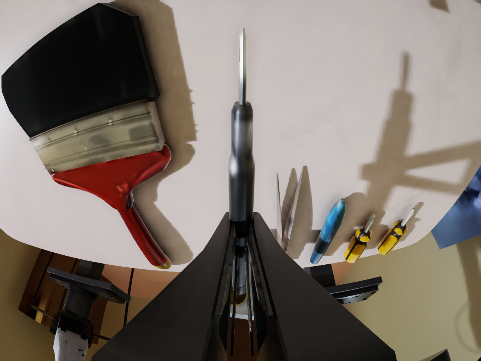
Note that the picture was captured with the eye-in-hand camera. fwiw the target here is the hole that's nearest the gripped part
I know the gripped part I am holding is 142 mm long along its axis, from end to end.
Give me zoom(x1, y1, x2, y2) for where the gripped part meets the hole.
zoom(190, 220, 290, 320)
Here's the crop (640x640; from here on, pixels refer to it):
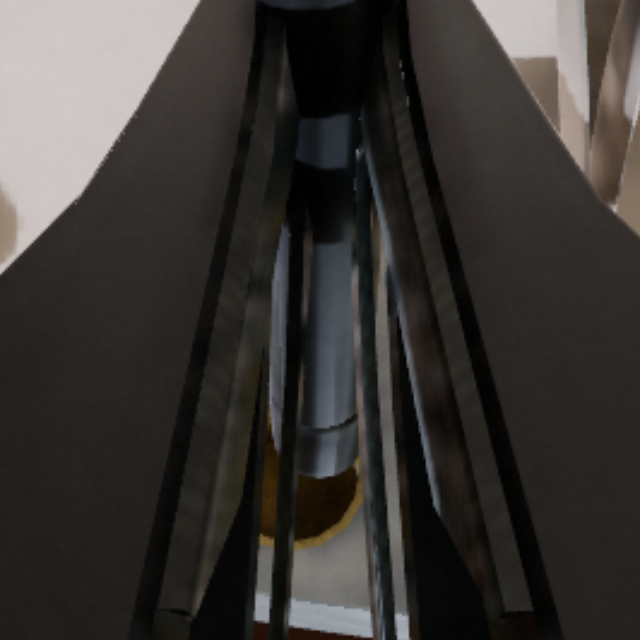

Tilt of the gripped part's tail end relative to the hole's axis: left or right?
Right

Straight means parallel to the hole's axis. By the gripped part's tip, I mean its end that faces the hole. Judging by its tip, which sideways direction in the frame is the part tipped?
Left

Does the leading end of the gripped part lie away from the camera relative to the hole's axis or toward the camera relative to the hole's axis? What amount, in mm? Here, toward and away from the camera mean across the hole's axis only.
2 mm away

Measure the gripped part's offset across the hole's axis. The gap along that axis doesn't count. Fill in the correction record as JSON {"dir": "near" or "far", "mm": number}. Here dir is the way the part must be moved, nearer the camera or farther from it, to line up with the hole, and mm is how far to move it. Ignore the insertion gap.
{"dir": "near", "mm": 2}

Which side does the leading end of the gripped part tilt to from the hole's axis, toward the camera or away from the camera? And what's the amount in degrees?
4 degrees toward

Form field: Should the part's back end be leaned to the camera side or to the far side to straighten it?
The back end should be leaned 4° to the camera side.

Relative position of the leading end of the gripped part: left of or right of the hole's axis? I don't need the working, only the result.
Right

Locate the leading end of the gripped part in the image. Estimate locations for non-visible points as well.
(319, 434)

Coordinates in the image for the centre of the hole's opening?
(291, 473)

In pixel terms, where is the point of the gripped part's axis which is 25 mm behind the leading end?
(320, 326)

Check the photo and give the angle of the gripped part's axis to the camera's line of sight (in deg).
24

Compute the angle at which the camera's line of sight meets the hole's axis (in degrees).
18

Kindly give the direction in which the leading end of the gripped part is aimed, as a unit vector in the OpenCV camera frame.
[-0.01, 0.79, 0.61]

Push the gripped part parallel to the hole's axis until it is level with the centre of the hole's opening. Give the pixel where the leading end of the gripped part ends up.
(322, 452)
